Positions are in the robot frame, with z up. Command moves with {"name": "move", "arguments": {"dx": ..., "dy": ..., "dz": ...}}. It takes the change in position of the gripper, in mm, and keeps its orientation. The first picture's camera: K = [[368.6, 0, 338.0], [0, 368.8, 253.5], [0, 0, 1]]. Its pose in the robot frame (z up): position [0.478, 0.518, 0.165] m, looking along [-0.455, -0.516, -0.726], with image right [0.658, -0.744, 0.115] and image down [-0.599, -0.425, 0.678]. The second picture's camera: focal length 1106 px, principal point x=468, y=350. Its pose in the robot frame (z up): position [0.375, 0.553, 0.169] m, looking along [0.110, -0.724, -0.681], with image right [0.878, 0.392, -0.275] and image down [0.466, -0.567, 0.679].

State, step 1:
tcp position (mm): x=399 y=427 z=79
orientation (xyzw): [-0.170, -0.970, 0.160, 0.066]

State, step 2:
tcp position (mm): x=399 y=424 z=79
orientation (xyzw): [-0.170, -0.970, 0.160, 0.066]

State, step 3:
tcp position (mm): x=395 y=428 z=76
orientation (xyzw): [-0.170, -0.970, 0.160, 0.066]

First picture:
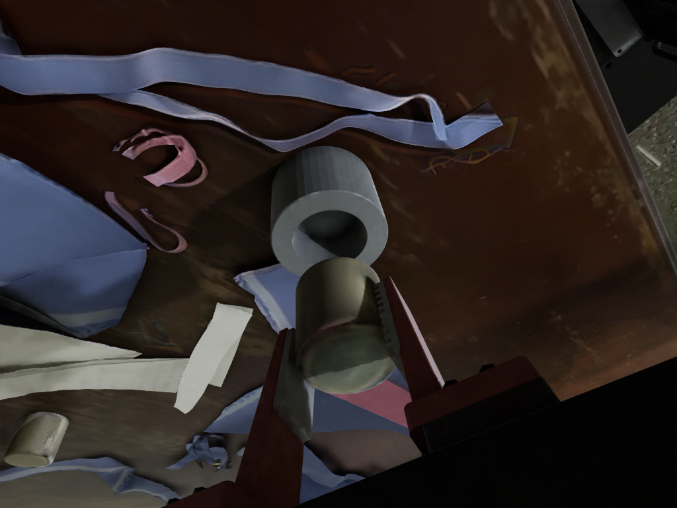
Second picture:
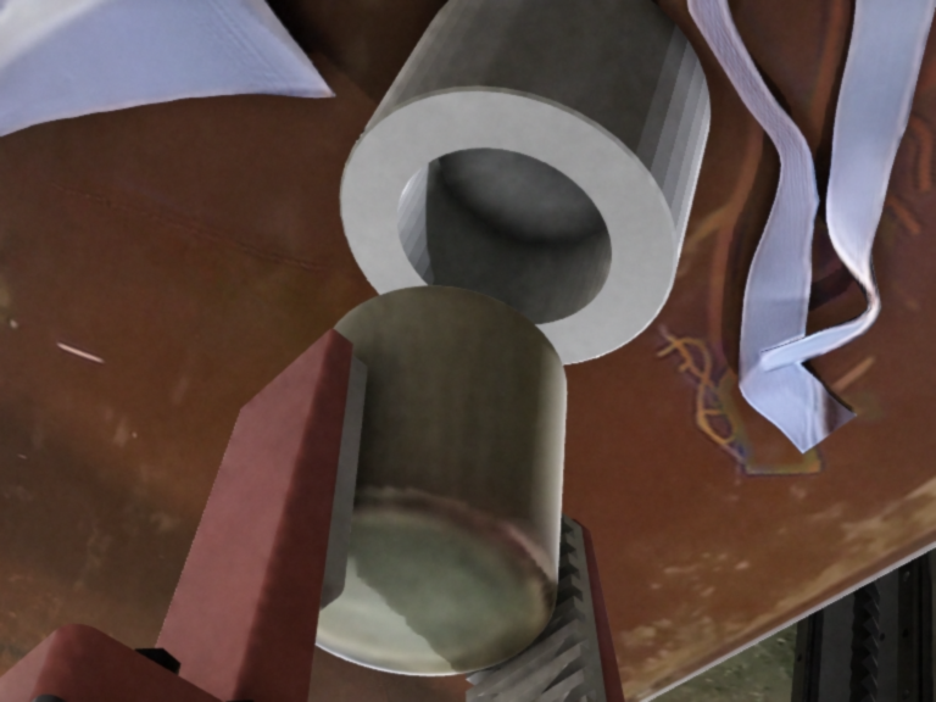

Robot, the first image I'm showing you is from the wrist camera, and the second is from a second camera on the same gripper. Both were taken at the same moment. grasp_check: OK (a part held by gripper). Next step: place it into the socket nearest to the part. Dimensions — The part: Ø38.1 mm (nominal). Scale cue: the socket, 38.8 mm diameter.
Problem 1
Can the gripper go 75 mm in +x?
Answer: {"name": "move", "arguments": {"dx": 75, "dy": 0, "dz": 0}}

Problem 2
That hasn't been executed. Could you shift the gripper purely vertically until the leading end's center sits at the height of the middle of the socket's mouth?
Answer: {"name": "move", "arguments": {"dx": 0, "dy": 0, "dz": -34}}

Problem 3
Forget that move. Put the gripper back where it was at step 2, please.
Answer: {"name": "move", "arguments": {"dx": 4, "dy": -4, "dz": 3}}
